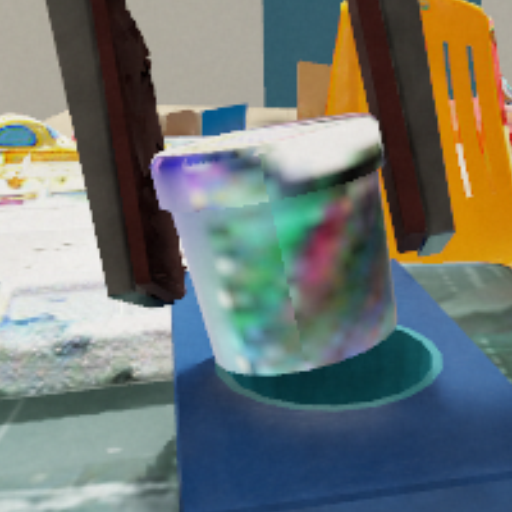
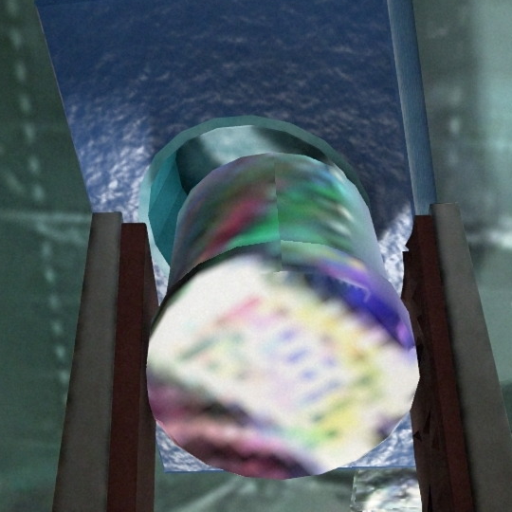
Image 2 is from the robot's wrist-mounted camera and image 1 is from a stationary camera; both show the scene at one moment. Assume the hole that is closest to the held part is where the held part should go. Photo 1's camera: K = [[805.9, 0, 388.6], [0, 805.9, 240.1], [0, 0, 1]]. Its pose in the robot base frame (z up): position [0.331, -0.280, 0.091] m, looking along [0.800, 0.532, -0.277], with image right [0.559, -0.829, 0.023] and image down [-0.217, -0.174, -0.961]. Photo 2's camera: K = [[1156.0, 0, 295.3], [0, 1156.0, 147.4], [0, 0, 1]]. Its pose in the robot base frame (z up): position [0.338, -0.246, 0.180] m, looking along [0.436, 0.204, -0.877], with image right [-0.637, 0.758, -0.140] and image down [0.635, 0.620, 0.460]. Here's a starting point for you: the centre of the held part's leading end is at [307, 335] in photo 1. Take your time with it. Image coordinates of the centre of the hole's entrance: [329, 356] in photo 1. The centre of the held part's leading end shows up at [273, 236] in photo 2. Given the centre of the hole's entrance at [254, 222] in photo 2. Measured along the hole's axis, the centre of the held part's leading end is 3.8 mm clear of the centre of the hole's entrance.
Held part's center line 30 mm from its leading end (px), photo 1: [265, 140]
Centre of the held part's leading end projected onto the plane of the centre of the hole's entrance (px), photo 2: [277, 222]
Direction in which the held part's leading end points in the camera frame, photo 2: [-0.05, -0.51, 0.86]
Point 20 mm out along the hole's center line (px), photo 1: [330, 231]
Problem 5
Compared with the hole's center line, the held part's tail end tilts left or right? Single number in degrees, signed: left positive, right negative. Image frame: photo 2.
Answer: -11.5
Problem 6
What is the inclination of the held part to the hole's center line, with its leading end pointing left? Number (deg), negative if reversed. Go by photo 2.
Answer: 11.5
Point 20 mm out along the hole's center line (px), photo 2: [228, 302]
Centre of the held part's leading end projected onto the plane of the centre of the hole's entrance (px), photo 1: [307, 358]
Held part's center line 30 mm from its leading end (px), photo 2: [282, 381]
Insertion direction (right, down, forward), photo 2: [0.14, -0.46, 0.88]
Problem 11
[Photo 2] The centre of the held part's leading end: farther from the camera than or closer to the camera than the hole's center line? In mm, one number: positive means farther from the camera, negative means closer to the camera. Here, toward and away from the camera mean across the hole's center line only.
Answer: -1.3
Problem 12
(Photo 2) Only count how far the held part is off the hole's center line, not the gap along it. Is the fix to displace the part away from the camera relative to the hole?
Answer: Yes
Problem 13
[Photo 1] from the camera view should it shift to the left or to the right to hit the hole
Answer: to the right
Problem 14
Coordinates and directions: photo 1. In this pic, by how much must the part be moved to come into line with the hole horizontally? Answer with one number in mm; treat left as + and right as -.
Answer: -3.4 mm
